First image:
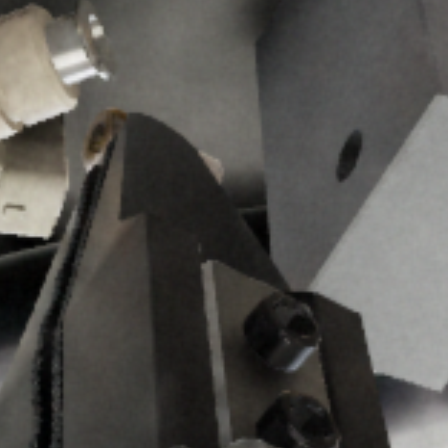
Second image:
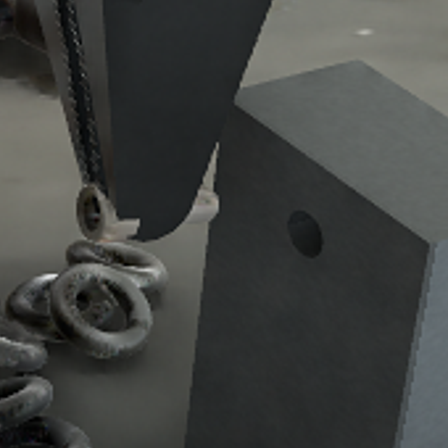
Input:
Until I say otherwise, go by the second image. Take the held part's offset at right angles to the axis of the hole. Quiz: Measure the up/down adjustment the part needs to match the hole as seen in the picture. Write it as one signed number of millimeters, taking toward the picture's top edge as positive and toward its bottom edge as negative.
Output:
-6 mm
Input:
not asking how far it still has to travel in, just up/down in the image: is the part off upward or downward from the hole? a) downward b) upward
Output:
b
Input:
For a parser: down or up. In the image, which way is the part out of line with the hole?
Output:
up
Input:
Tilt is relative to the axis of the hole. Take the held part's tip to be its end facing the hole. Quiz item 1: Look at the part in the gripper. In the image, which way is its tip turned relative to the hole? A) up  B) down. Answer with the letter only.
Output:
B
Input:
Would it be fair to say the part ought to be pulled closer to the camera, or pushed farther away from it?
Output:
pushed
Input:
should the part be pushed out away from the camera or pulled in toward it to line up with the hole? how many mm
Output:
pushed out away from the camera, 7 mm
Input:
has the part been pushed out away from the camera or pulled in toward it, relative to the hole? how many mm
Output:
pulled in toward the camera, 7 mm
